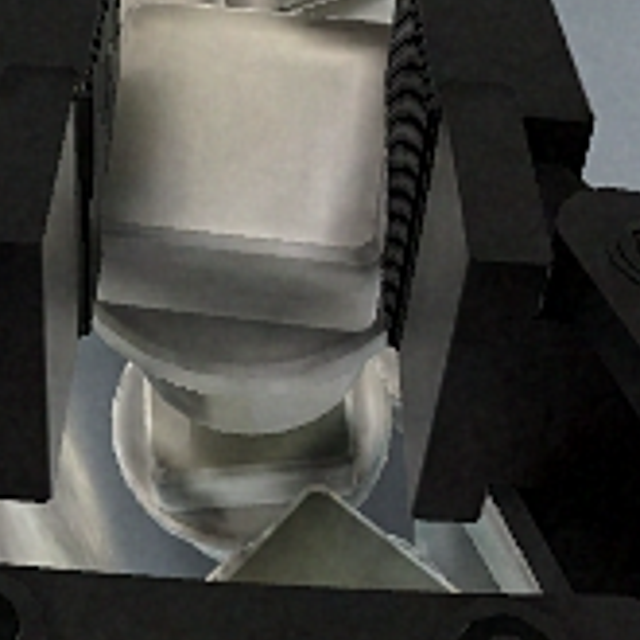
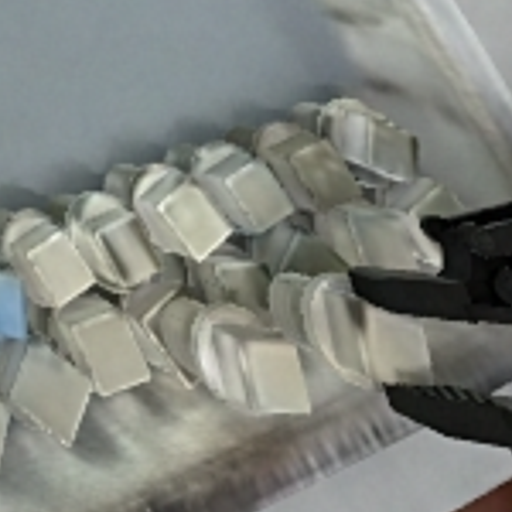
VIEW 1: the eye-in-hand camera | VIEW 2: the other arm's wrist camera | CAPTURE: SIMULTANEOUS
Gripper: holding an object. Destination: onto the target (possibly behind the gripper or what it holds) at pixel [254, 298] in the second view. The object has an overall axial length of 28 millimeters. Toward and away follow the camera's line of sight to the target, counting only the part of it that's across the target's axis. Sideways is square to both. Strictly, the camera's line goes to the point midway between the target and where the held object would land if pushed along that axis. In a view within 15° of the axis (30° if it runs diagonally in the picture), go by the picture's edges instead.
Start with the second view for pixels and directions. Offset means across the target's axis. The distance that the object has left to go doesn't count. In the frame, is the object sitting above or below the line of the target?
Above

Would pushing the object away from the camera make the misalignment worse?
Yes

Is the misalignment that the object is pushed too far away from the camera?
Yes
